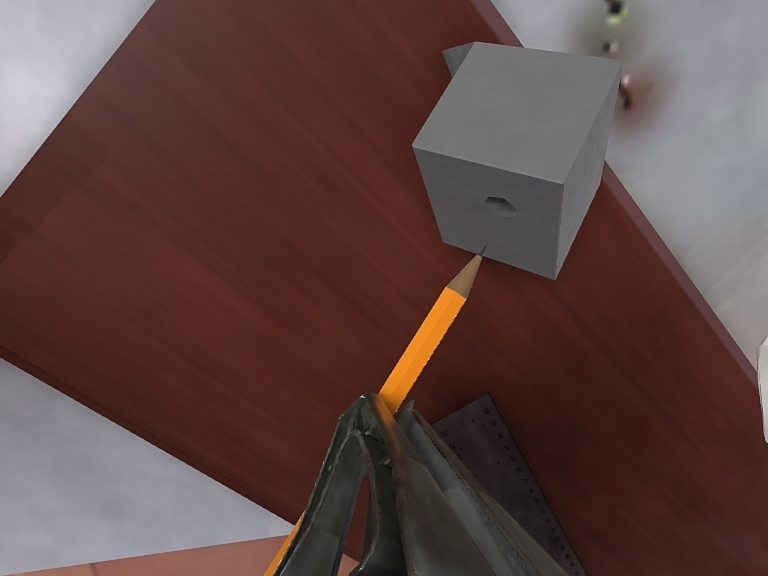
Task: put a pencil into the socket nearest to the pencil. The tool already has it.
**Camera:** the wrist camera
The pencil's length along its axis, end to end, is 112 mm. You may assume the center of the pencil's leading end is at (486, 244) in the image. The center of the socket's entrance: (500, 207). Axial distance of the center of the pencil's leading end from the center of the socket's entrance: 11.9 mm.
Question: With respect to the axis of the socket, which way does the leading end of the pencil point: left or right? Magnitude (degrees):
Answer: Right, 4.4°

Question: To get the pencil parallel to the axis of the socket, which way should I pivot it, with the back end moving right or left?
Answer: Right

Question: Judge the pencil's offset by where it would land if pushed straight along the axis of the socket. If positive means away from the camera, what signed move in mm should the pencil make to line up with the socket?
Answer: -2.1 mm

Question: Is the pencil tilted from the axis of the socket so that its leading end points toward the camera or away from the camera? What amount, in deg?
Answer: Toward, 11.8°

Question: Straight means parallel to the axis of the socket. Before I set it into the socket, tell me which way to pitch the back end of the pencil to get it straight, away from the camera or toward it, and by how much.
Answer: Toward the camera by 11.8°

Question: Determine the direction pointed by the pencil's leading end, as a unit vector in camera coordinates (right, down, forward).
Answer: [0.54, -0.84, 0.05]

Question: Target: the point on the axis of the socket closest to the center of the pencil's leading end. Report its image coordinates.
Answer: (483, 239)

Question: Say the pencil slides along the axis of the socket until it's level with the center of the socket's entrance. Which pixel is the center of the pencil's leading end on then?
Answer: (503, 212)

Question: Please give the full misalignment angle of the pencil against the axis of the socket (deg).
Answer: 12.6°
